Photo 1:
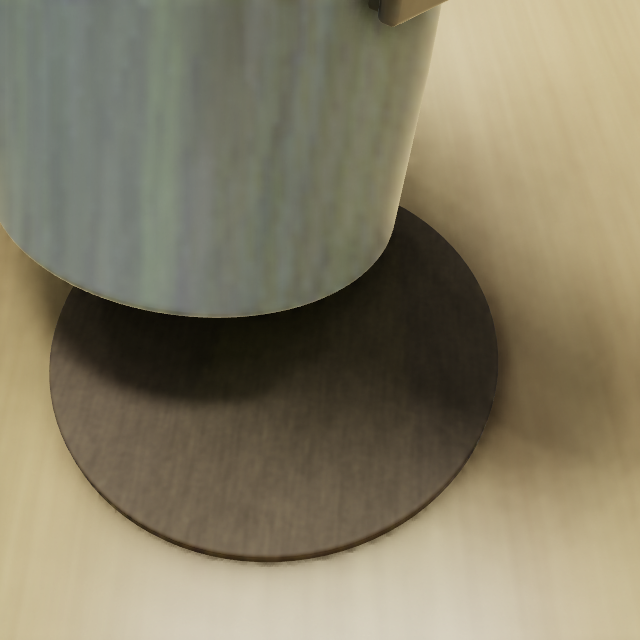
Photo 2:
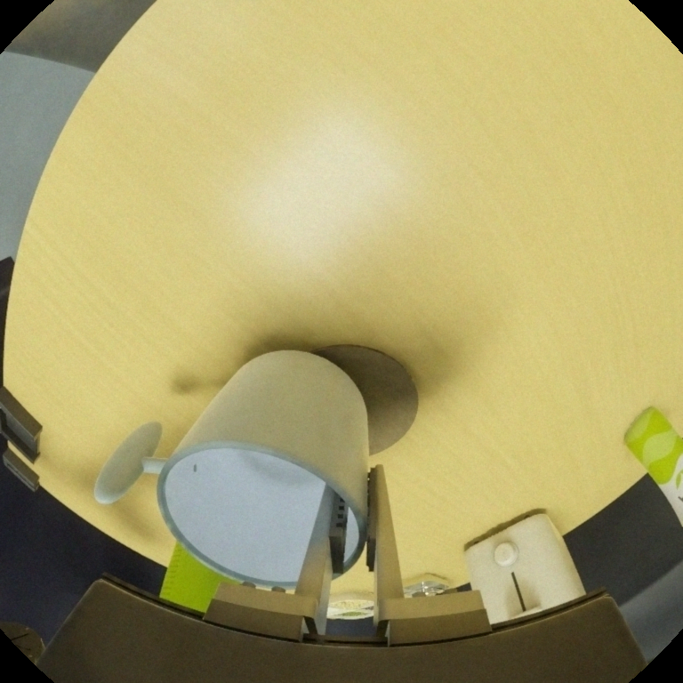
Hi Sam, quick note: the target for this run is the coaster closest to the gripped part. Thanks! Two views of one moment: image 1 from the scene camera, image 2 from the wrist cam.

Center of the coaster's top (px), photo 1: [274, 337]
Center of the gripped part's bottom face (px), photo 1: [200, 186]
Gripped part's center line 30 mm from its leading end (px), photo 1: [210, 64]
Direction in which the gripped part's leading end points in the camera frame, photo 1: [-0.16, 0.72, 0.67]
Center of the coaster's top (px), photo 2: [344, 412]
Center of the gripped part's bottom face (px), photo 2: [293, 421]
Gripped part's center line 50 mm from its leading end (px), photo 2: [276, 468]
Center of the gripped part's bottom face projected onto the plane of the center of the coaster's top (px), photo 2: [296, 401]
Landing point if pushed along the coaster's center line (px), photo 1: [209, 240]
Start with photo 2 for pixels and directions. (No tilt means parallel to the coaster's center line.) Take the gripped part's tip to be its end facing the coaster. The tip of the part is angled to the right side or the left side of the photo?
It is angled to the right side.
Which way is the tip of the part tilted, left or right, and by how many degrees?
Right, 2.9 degrees
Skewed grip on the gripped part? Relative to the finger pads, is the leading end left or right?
Left
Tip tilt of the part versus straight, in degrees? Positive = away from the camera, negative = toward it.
+15.9°
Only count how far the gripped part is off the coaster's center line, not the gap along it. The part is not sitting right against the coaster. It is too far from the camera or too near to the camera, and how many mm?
Too near to the camera, by 6.9 mm.
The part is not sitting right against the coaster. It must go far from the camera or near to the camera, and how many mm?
Far from the camera, by 6.9 mm.
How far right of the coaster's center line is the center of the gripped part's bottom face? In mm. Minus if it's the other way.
-32.6
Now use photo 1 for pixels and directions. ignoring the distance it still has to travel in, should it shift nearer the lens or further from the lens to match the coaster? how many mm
nearer the lens, 31.0 mm
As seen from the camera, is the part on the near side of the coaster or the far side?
far
